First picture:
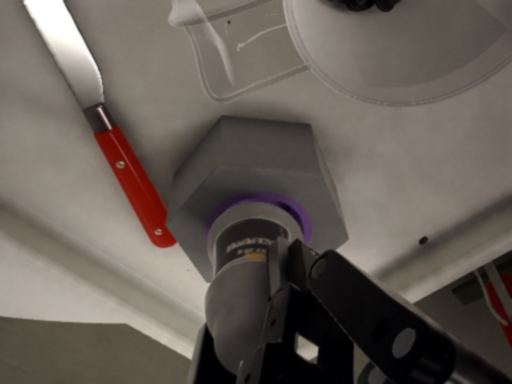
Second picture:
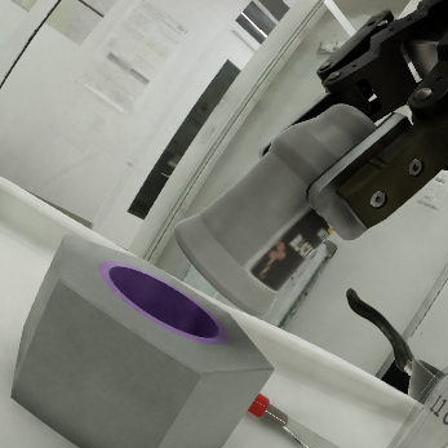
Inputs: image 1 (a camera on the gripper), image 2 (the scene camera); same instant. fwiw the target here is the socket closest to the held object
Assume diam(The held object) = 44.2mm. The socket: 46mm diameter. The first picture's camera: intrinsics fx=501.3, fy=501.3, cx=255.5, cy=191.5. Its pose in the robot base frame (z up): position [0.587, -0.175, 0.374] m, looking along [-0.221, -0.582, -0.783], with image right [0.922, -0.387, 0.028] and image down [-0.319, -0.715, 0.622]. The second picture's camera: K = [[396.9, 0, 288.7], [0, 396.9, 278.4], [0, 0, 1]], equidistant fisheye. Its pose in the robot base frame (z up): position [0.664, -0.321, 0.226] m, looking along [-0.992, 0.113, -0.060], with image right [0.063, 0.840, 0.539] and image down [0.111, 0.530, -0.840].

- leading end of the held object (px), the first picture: (255, 244)
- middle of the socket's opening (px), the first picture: (258, 233)
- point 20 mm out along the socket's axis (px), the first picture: (260, 261)
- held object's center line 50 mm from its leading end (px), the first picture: (255, 313)
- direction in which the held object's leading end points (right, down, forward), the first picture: [0.00, -0.42, 0.91]
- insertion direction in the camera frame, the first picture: [-0.03, -0.62, 0.78]
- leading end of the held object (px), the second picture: (219, 271)
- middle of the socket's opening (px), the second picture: (165, 300)
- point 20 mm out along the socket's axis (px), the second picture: (192, 253)
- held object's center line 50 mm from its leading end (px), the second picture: (324, 170)
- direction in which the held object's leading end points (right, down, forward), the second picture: [-0.72, 0.69, 0.10]
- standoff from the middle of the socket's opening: 19.8 mm
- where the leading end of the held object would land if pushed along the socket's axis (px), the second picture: (190, 319)
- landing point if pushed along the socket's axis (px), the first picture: (254, 215)

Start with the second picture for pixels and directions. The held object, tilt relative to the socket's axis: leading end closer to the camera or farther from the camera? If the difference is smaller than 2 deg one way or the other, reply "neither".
farther

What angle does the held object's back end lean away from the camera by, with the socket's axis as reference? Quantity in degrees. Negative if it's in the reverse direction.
-5.3

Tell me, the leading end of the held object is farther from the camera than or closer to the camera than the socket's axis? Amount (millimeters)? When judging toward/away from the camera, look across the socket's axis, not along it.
closer, 3.5 mm
